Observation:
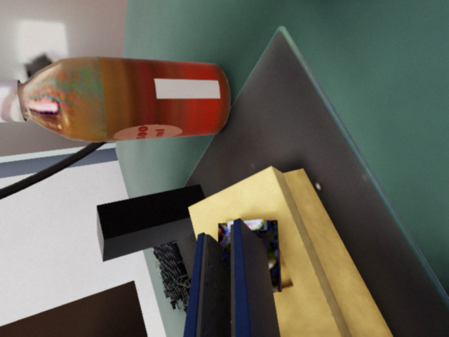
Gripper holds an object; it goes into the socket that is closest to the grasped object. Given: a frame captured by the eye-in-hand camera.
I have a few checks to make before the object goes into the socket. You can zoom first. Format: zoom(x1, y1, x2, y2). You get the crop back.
zoom(180, 130, 360, 310)
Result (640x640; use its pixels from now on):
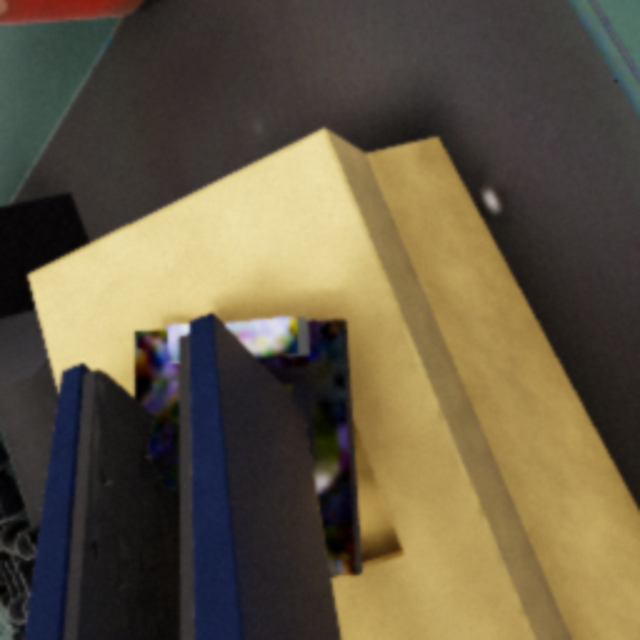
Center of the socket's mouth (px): (254, 467)
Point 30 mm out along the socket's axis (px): (169, 482)
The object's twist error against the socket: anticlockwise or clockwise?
The twist error is clockwise.
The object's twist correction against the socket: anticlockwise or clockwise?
The twist correction is anticlockwise.
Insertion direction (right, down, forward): [0.48, 0.21, 0.85]
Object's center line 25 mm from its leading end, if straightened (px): (171, 451)
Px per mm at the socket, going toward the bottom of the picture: 6.3
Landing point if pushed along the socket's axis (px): (253, 441)
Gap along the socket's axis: 4 mm
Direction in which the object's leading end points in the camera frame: [0.48, 0.23, 0.85]
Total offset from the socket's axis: 4 mm
